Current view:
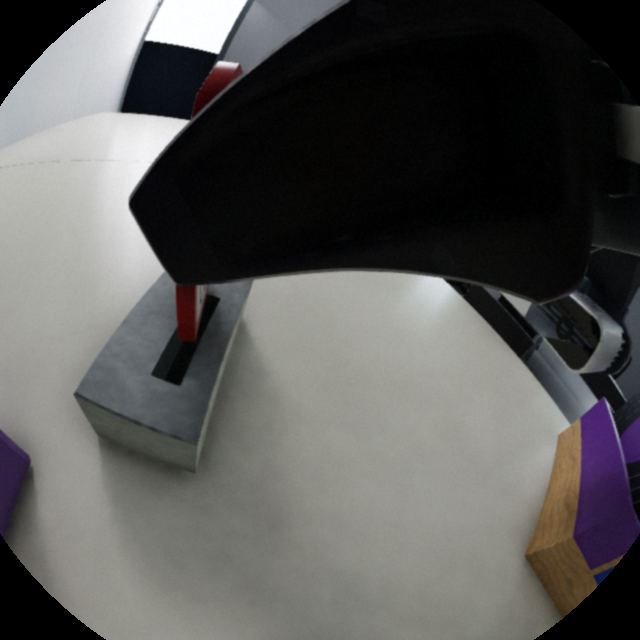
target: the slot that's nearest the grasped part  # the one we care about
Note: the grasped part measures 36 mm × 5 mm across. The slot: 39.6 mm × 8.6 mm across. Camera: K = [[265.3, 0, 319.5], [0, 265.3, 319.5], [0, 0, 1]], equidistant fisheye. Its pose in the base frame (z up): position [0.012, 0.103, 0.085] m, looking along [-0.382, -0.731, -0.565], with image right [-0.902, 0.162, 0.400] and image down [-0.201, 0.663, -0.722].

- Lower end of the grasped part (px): (197, 302)
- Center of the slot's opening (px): (189, 330)
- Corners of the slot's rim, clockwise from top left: (199, 290), (220, 298), (180, 386), (150, 375)
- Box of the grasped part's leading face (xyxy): [178, 273, 212, 342]
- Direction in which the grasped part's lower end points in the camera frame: [-0.29, 0.76, 0.59]
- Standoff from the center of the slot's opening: 2 mm
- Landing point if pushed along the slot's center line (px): (196, 307)

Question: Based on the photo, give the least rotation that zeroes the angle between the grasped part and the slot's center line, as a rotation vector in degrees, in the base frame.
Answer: [-1, -7, 0]

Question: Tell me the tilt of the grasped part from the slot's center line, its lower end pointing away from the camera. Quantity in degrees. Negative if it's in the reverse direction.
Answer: -2

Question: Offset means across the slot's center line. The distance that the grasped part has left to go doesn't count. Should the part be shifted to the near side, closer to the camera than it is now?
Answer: Yes

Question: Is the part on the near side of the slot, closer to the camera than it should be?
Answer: No

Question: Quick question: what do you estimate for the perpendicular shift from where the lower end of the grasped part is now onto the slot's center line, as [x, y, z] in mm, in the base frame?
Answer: [0.0, 10.8, 0.0]

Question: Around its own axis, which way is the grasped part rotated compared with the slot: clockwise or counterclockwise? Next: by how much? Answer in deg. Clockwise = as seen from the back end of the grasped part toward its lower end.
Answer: 11° counterclockwise

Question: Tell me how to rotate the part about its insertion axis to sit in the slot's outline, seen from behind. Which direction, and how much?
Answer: Clockwise, 11 degrees
